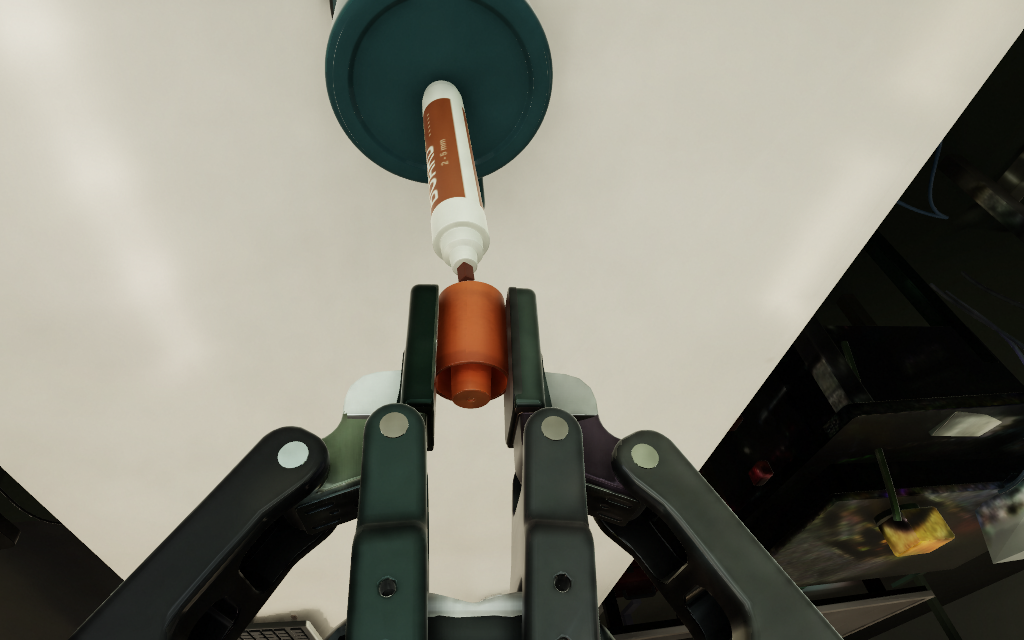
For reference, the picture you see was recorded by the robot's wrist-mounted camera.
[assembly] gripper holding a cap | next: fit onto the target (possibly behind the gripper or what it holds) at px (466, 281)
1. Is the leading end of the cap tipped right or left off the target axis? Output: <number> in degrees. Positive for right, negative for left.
6
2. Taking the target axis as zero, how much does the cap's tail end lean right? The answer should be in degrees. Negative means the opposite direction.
-6
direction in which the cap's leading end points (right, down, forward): [-0.05, -0.79, 0.61]
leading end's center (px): [471, 302]
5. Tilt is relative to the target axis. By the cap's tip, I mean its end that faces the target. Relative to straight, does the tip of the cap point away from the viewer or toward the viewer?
toward
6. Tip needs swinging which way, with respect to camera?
Away from the camera.
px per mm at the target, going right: 3.5
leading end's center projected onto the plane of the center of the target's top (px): [467, 273]
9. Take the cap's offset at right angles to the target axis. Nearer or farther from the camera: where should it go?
farther
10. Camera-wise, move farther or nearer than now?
Farther
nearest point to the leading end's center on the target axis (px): [470, 310]
